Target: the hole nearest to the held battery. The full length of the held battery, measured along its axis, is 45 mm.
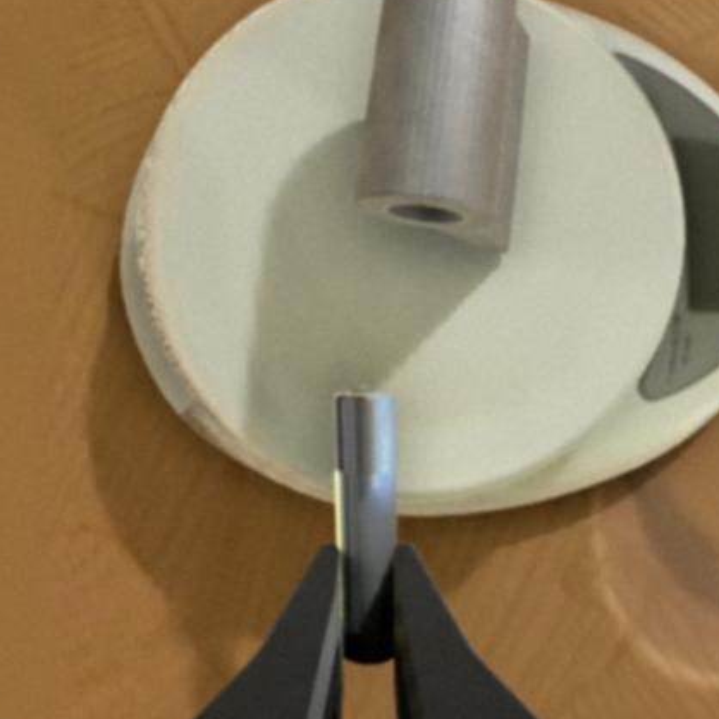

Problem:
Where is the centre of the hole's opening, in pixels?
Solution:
(424, 214)
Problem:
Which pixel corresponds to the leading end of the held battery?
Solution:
(362, 386)
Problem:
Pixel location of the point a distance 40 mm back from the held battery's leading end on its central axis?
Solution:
(366, 628)
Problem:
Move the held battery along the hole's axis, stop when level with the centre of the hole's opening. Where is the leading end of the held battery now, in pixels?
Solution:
(384, 216)
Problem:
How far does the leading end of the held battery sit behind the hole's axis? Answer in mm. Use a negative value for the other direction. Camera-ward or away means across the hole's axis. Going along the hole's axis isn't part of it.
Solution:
6.0
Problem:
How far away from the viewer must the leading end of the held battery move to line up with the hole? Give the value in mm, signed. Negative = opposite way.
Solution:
-6.0
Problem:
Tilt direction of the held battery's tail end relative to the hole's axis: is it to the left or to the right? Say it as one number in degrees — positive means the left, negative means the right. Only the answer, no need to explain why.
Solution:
-8
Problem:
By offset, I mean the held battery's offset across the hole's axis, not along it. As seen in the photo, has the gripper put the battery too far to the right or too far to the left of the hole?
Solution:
It has put it too far to the left.
